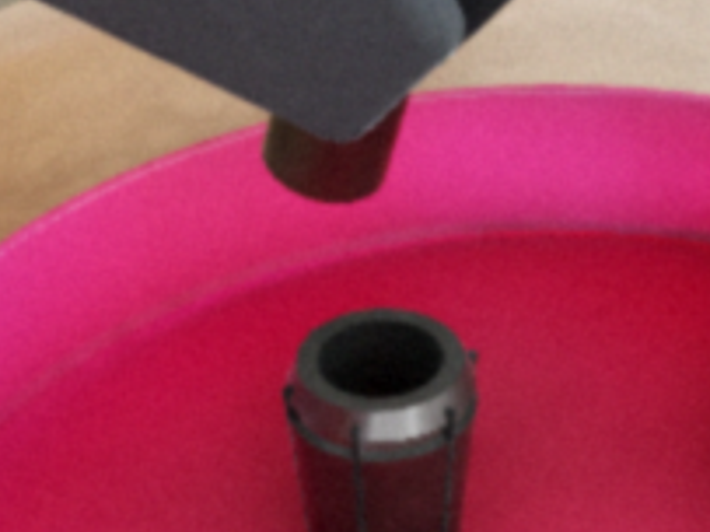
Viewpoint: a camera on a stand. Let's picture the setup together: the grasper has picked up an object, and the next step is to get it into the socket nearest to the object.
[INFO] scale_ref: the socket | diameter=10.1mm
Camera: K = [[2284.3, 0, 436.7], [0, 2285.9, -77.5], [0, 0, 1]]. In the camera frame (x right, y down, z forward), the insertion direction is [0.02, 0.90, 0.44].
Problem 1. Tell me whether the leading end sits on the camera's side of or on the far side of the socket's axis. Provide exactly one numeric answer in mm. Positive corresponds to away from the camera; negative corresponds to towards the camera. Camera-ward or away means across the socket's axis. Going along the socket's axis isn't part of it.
-3.7
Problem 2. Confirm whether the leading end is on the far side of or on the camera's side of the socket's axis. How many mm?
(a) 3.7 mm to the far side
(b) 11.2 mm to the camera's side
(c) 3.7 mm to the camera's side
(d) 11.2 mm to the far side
c
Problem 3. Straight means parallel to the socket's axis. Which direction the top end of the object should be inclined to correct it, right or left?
It should be inclined to the left.
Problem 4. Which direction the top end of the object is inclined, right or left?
It is inclined to the right.
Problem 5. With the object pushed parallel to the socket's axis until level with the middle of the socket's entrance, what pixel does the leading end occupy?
x=333, y=389
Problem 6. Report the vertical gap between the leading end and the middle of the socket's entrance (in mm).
20.9 mm
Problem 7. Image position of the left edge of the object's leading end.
x=260, y=154
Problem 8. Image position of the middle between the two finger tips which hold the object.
x=445, y=56
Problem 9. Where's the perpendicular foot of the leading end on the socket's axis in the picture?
x=372, y=135
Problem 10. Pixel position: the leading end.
x=323, y=163
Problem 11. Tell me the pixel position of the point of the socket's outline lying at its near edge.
x=382, y=398
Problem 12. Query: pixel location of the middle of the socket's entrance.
x=380, y=358
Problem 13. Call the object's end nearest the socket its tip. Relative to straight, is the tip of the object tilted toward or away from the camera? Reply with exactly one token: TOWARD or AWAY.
AWAY
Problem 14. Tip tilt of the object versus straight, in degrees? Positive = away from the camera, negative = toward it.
+10°
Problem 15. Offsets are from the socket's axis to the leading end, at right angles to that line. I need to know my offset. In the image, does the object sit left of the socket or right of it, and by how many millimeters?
Left of it, 3.8 mm
